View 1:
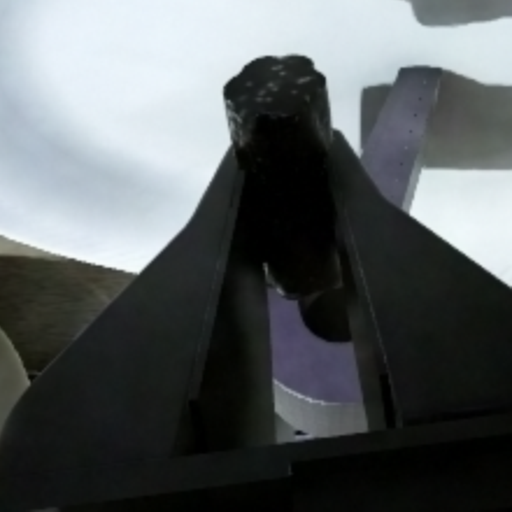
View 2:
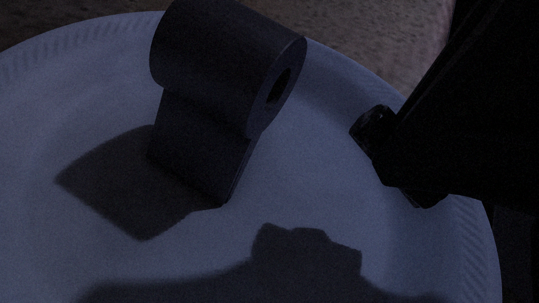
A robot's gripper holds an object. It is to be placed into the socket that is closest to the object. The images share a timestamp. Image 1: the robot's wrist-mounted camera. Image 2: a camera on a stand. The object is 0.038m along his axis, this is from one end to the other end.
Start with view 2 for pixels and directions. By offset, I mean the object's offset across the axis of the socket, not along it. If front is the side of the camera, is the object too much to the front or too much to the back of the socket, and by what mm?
Too much to the back, 3 mm.
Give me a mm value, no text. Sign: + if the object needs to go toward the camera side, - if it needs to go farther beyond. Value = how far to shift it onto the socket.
3
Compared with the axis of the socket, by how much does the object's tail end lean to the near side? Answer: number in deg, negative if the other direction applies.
-22
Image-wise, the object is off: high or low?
High
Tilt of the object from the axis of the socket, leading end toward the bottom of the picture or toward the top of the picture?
up
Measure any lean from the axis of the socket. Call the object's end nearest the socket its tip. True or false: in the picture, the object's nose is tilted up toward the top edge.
True
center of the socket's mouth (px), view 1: [340, 297]
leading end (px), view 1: [304, 266]
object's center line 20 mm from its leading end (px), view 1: [289, 175]
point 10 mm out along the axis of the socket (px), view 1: [340, 283]
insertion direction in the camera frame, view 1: [0.03, 0.43, 0.90]
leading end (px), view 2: [366, 118]
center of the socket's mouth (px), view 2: [277, 90]
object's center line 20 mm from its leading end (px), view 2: [402, 159]
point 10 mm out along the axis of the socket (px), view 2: [302, 104]
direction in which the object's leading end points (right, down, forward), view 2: [-0.68, -0.70, -0.22]
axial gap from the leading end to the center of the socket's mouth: 31 mm
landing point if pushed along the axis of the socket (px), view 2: [288, 75]
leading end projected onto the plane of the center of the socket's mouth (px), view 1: [309, 315]
